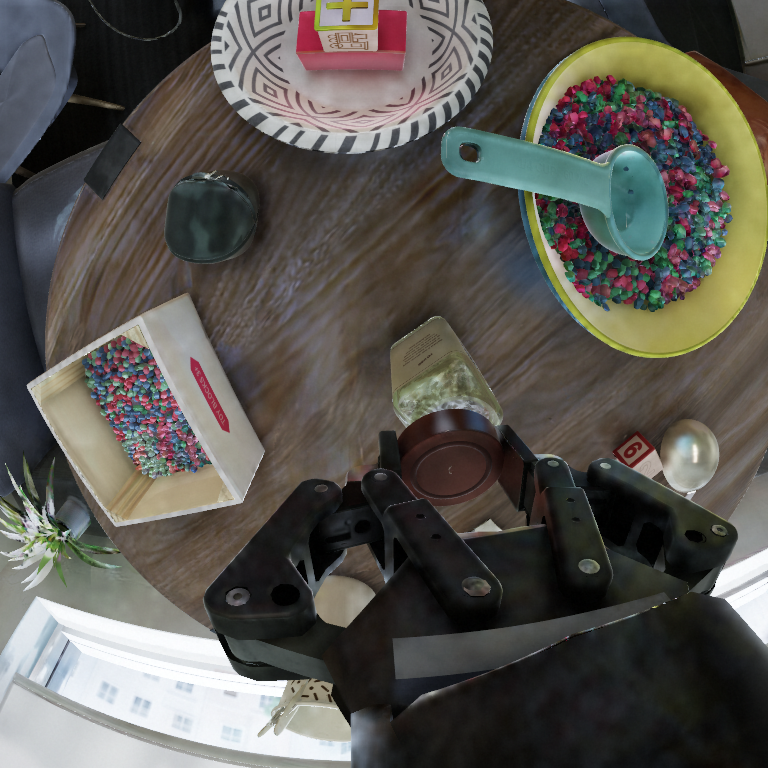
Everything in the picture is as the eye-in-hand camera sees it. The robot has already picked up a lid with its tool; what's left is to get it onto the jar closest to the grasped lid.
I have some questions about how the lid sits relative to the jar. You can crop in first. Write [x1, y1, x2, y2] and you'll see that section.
[310, 340, 500, 530]
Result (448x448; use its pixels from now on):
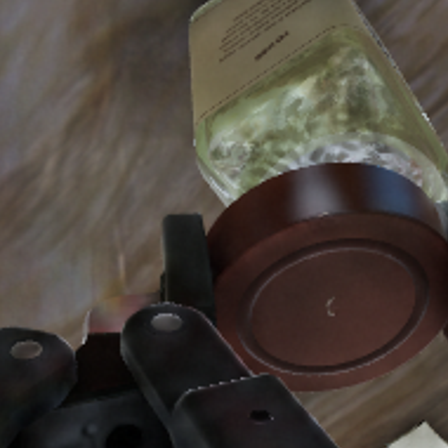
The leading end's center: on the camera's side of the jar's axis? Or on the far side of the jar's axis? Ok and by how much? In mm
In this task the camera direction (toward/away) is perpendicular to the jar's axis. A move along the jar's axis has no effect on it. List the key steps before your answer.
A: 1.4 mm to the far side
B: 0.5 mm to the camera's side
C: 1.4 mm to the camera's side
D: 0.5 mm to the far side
Leading end at [321, 261], jar at [348, 226]
Gap along the axis ≈ 6.3 mm
Pushed straight on, it lands at [316, 242]
Its miss has a component of 6.5 px away from the camera
Scale that way ≈ 4.55 px/mm
Offset = 6.5 / 4.55 = 1.4 mm
So: A
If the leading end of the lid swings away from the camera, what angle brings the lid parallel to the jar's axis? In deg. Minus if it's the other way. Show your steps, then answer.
If it were straight, the lid would be seen about 35° from end-on
It's seen about 46° from end-on
Its back end leans 46 - 35 = 11° away from the camera, so its leading end points towards the camera
So: 11
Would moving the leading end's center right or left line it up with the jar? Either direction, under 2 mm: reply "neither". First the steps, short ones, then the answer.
Leading end at [321, 261], jar at [348, 226]
Gap along the axis ≈ 6.3 mm
Pushed straight on, it lands at [316, 242]
Its miss has a component of 34.8 px left
Scale that way ≈ 5.46 px/mm
Offset = 34.8 / 5.46 = 6.4 mm
So: Right
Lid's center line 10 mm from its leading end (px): [331, 301]
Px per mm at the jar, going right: 5.5
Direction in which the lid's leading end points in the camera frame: [-0.05, -0.57, 0.82]
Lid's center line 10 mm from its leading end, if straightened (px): [329, 293]
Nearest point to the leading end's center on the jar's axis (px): [354, 244]
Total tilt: 11°
